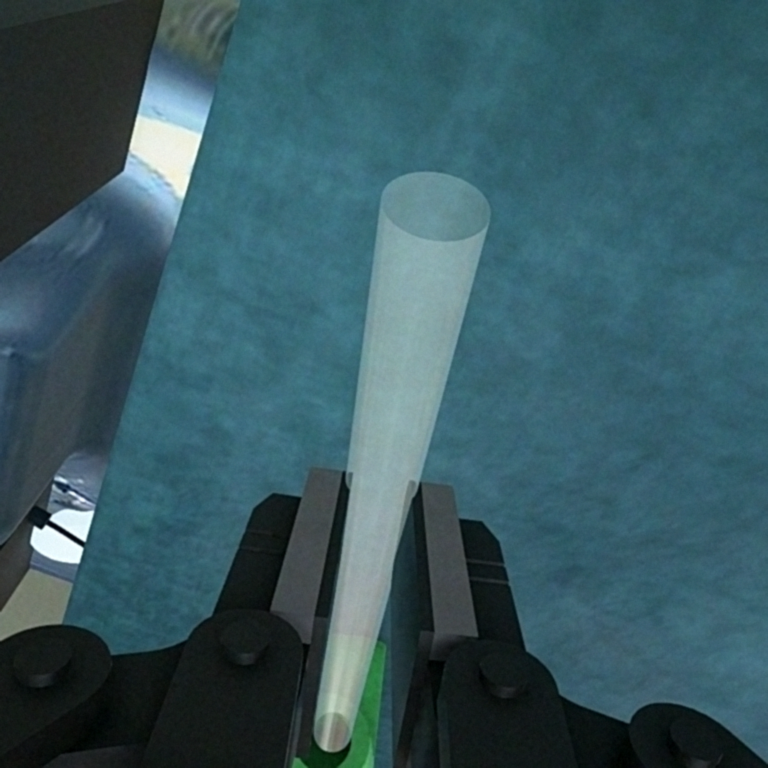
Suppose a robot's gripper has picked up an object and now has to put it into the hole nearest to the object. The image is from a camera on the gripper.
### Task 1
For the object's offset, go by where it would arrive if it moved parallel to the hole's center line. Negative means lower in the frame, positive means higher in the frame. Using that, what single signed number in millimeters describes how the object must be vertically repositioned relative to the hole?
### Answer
-2 mm

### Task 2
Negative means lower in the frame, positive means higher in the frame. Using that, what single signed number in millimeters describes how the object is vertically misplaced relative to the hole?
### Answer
+2 mm

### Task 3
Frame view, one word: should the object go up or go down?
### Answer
down

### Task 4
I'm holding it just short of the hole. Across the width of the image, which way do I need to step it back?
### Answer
To the left.

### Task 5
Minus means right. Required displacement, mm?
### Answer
3 mm

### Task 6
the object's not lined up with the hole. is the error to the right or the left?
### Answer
to the right

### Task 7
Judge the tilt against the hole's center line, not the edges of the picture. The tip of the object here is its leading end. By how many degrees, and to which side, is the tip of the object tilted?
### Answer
7° to the left

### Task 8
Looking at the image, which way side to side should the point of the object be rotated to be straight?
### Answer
Right

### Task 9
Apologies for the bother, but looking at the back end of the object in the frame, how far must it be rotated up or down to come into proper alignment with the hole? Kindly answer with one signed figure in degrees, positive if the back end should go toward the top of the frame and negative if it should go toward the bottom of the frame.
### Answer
-2°

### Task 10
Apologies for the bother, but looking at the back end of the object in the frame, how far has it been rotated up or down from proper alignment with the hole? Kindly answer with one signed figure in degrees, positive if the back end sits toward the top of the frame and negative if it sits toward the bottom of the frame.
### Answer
+2°

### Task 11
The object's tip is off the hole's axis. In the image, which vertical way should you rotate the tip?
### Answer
Up
